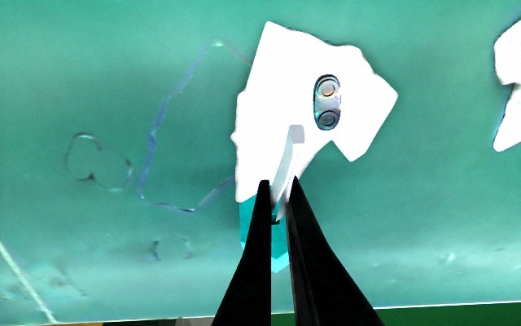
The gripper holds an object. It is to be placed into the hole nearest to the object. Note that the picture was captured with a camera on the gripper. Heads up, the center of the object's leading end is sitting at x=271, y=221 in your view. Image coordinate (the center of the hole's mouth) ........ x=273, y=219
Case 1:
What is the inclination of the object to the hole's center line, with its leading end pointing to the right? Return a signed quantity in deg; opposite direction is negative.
-2.8

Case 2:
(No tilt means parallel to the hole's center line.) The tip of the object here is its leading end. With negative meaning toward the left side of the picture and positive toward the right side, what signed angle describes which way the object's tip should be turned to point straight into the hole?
+2.8°

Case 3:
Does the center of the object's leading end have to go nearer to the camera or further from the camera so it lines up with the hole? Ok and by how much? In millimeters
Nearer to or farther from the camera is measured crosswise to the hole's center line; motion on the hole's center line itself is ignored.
5.0 mm further

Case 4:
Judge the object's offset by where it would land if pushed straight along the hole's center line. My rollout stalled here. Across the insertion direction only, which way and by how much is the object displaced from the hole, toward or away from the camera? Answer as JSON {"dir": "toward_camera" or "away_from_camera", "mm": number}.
{"dir": "toward_camera", "mm": 5.0}

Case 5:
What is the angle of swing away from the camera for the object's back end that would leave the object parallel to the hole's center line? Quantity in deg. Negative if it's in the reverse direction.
9.5

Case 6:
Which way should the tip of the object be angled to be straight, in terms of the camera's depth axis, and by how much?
Toward the camera, 9.5°

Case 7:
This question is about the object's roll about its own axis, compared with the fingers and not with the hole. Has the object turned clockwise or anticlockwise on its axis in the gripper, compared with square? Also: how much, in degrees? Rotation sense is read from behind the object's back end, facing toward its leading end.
1.3° anticlockwise
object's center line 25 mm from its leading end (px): x=274, y=214
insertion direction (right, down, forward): [0.04, 0.48, 0.87]
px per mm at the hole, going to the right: 1.7
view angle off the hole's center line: 17.9°
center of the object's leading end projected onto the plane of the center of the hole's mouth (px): x=272, y=228
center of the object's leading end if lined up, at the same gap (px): x=273, y=213
